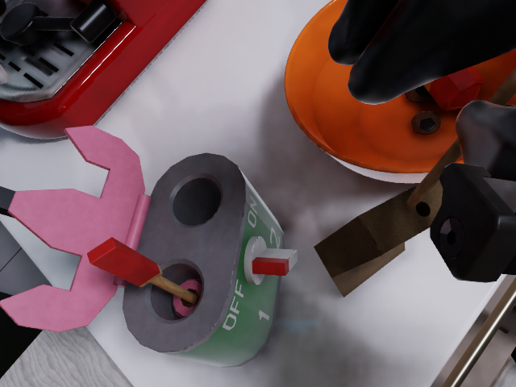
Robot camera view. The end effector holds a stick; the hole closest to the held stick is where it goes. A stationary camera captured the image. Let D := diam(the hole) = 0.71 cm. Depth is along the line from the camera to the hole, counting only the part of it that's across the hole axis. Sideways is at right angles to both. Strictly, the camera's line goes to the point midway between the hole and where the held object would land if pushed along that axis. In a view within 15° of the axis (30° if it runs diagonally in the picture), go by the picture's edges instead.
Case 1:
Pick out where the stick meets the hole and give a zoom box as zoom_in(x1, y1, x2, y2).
zoom_in(360, 140, 460, 240)
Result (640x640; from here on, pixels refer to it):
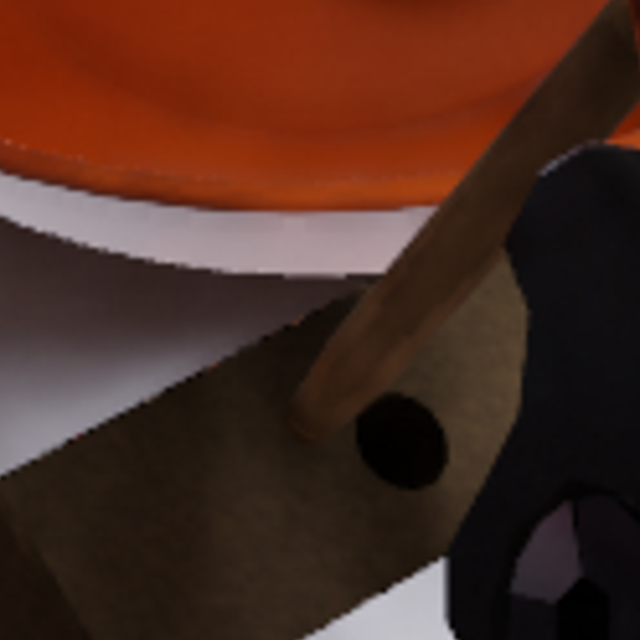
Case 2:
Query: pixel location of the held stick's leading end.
(299, 433)
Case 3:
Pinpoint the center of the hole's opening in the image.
(401, 441)
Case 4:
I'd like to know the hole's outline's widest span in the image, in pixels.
105 px
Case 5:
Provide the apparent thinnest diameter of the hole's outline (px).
83 px
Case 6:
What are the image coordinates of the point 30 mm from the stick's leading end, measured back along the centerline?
(537, 153)
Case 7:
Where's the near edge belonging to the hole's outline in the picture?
(365, 462)
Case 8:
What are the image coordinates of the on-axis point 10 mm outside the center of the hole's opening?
(487, 394)
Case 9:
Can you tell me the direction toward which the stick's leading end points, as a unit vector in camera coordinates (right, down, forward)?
[-0.21, 0.59, 0.78]
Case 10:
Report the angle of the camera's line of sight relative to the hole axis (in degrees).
38°
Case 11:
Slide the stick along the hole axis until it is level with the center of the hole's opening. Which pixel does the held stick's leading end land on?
(291, 438)
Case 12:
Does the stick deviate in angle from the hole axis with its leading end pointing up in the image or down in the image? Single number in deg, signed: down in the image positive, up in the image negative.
14
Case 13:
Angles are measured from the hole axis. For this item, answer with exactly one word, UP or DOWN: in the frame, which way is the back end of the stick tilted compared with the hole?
UP
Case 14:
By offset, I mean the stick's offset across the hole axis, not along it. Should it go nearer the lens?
No
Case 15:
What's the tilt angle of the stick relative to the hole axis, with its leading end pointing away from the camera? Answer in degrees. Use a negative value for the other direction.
-8
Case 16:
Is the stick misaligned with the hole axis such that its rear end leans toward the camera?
no
